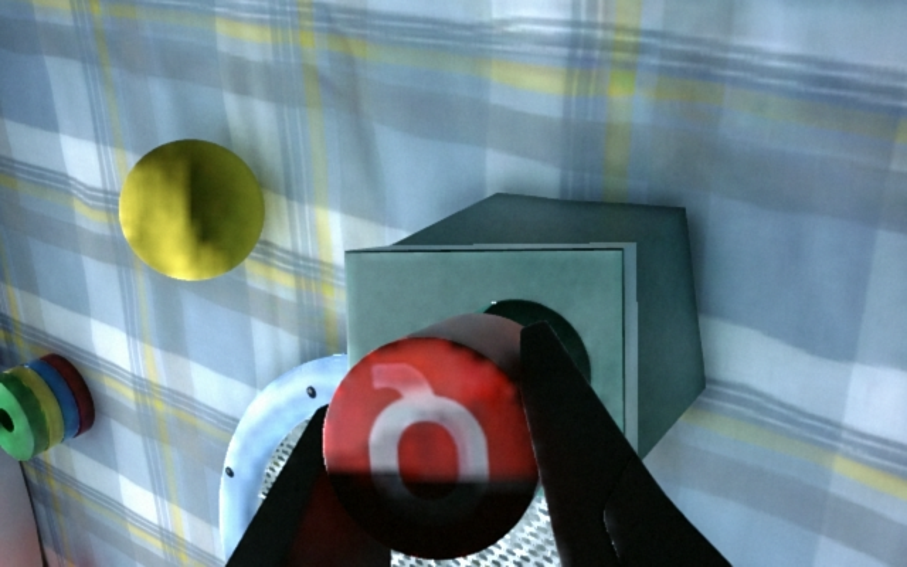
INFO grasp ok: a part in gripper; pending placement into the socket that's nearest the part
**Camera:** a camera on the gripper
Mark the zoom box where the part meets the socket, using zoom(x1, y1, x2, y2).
zoom(320, 177, 710, 567)
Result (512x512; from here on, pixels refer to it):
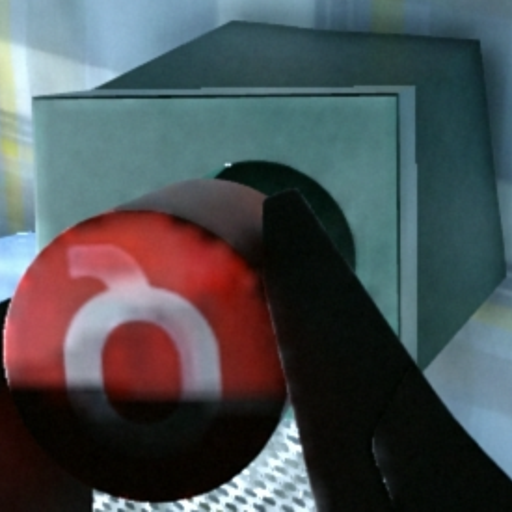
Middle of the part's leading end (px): (210, 298)
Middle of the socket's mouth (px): (257, 257)
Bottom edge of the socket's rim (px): (257, 354)
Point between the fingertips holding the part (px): (153, 278)
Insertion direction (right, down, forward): [0.28, -0.08, 0.96]
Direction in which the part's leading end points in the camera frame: [0.27, -0.08, 0.96]
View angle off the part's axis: 18 deg
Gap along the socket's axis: 55 mm
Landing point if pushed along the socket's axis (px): (293, 230)
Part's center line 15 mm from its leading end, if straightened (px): (176, 326)
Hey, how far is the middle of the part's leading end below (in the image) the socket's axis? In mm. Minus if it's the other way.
-5
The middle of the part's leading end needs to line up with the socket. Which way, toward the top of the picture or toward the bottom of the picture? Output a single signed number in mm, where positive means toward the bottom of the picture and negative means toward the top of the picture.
5
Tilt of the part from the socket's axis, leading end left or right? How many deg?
0 deg
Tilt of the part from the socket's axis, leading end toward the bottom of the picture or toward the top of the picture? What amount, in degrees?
0 deg
